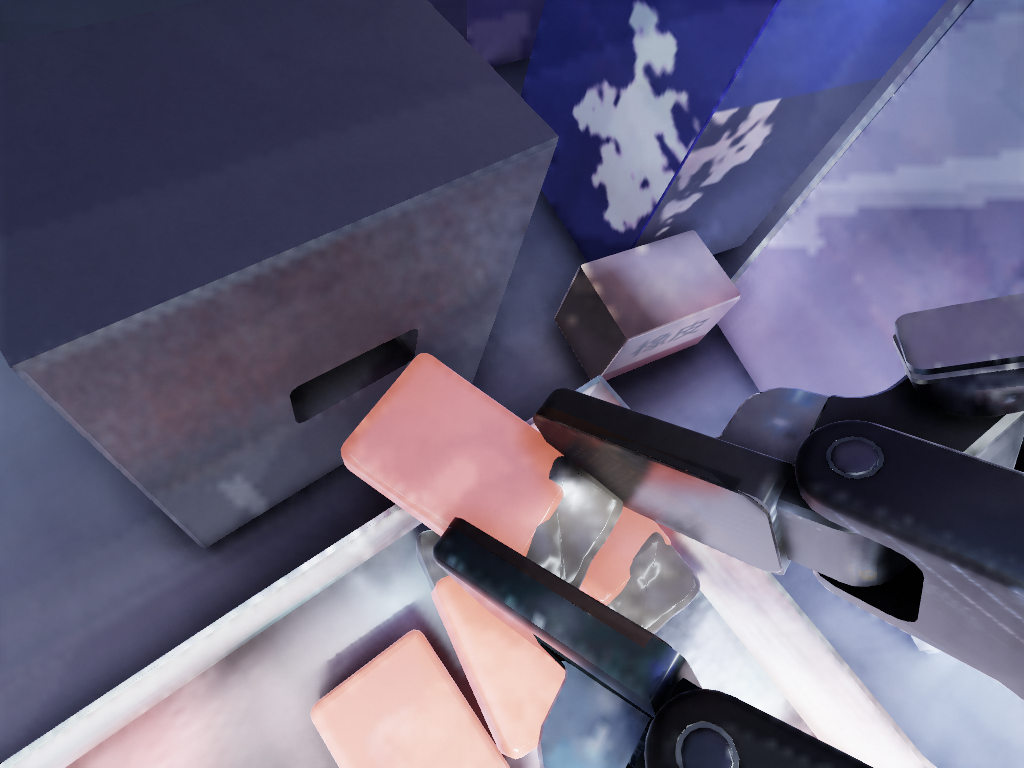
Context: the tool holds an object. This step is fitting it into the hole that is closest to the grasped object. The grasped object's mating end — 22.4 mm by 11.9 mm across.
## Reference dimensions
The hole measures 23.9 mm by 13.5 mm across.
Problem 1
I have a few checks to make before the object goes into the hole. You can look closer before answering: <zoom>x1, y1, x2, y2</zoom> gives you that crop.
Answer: <zoom>120, 138, 750, 768</zoom>
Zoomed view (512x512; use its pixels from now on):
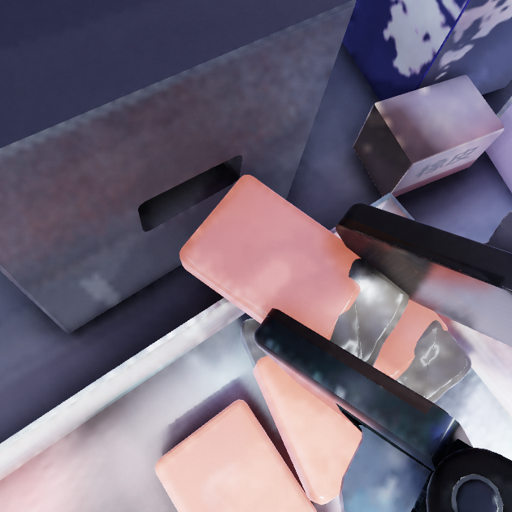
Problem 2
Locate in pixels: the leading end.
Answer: (212,216)
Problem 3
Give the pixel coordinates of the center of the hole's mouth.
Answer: (193,191)
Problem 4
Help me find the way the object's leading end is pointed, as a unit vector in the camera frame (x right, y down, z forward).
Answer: [-0.81, -0.58, 0.02]
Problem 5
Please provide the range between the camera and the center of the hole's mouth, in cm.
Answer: 10.5 cm
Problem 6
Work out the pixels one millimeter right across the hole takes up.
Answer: 4.9
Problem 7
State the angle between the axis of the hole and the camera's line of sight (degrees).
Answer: 66.9°
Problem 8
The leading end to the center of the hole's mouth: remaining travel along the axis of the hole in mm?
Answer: 6.5 mm
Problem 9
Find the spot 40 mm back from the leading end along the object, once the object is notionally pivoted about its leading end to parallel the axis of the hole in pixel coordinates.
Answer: (333,379)
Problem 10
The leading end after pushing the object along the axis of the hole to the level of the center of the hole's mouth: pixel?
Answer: (194,193)
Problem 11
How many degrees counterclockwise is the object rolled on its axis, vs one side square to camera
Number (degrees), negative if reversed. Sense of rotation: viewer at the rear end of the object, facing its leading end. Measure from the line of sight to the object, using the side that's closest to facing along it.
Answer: -12.1
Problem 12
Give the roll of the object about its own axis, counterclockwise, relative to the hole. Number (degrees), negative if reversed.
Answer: +7.9
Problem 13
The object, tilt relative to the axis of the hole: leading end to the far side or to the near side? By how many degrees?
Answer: near side, 9.3°
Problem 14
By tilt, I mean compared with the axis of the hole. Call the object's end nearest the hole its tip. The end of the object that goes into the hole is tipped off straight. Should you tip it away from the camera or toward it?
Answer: away
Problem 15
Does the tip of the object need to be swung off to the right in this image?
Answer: Yes.
